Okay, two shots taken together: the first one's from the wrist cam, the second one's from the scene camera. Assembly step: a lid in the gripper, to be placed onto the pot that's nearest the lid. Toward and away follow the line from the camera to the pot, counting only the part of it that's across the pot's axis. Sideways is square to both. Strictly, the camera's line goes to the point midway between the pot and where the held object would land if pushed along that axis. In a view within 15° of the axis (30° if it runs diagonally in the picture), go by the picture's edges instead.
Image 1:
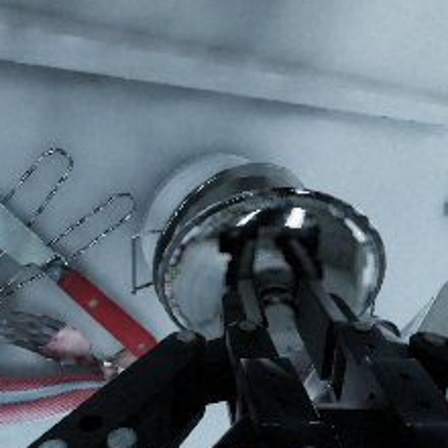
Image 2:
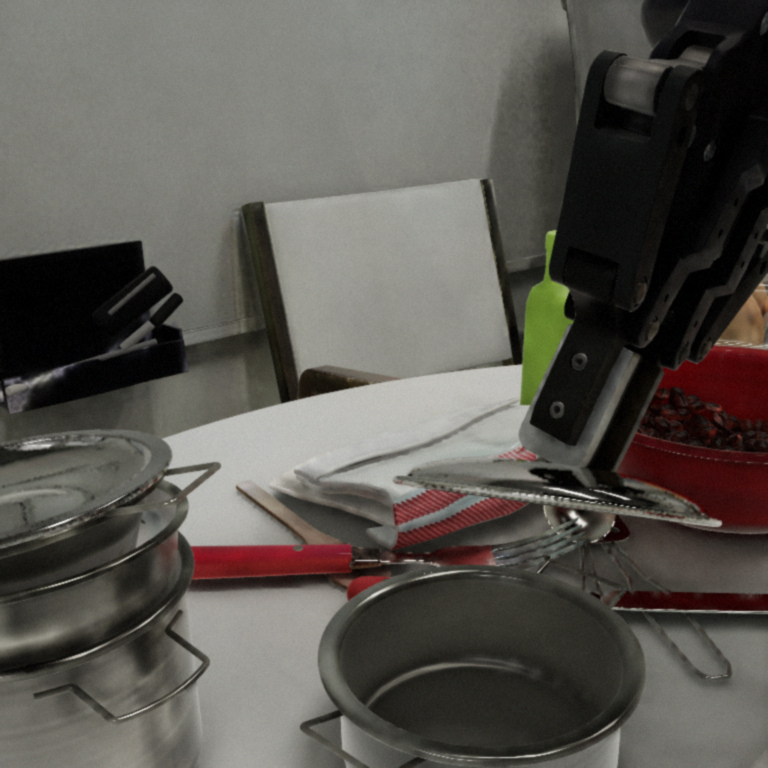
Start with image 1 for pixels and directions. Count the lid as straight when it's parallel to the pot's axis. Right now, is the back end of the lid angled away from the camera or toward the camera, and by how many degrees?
Toward the camera, 13 degrees
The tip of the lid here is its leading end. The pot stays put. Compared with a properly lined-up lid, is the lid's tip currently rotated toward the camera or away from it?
The tip is rotated 13° away from the camera.
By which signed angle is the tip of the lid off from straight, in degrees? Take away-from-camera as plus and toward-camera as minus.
+13°
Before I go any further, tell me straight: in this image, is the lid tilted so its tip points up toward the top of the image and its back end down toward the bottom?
Yes
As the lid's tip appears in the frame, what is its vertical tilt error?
Tip tilted up
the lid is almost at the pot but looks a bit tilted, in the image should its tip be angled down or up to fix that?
its tip should be angled down.
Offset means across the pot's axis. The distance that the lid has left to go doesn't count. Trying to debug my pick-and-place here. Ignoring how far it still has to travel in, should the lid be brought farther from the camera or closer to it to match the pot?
Farther
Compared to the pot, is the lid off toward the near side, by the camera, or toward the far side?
Toward the near side, 21.1 mm.
